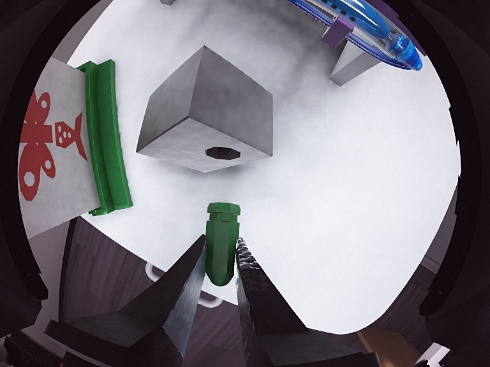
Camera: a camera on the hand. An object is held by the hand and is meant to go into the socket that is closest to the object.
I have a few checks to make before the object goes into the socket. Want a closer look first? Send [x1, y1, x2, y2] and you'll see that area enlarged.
[90, 70, 330, 310]
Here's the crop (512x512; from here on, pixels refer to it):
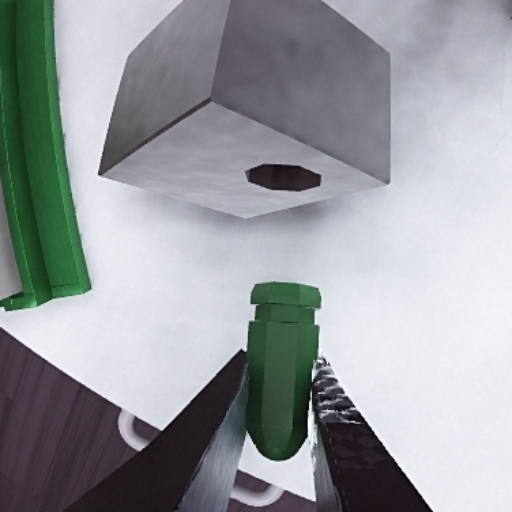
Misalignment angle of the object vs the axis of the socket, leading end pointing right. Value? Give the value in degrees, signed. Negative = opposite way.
0
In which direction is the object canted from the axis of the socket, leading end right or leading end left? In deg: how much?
0°
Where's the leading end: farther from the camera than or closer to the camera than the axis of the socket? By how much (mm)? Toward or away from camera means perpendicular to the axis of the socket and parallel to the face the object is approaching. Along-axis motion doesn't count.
9 mm farther
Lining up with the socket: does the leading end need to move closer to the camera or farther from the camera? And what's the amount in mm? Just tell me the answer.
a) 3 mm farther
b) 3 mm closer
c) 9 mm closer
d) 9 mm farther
c
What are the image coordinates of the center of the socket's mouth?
(283, 178)
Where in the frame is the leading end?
(287, 286)
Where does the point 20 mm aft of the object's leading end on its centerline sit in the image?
(282, 367)
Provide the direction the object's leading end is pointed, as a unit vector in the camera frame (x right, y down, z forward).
[0.05, -0.97, 0.24]
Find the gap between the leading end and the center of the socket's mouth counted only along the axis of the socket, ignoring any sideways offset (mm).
25
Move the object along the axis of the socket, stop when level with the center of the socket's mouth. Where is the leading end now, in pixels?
(294, 191)
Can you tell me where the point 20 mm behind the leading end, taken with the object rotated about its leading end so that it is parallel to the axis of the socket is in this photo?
(282, 366)
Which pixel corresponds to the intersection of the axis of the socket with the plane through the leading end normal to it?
(275, 281)
